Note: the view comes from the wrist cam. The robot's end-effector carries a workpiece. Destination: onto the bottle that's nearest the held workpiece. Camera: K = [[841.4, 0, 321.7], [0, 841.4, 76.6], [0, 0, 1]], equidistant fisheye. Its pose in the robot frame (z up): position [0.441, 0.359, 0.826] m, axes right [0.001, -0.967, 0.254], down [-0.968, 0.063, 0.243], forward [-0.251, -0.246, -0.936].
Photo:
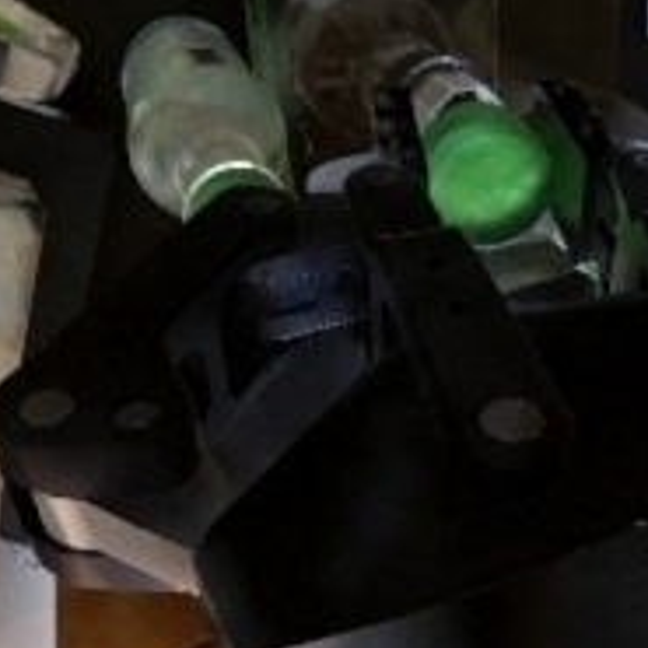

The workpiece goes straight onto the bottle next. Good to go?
Not yet. Tilt the workpiece's tail end 15° right, pivoting on its leading end. Move the workpiece 10 mm right and 1 mm down in the image. Then slide it straight on.

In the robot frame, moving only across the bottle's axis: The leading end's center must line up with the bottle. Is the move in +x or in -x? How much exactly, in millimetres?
-x, 1 mm

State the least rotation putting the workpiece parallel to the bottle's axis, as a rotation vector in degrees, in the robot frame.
[15, -2, 0]
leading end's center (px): (474, 161)
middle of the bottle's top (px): (467, 125)
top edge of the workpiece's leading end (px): (478, 100)
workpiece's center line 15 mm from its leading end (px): (488, 187)
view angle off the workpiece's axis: 21°
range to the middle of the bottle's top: 20.0 cm
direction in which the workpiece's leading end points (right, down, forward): [0.01, -0.22, 0.97]
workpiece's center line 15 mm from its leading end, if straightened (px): (507, 188)
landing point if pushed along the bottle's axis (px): (427, 123)
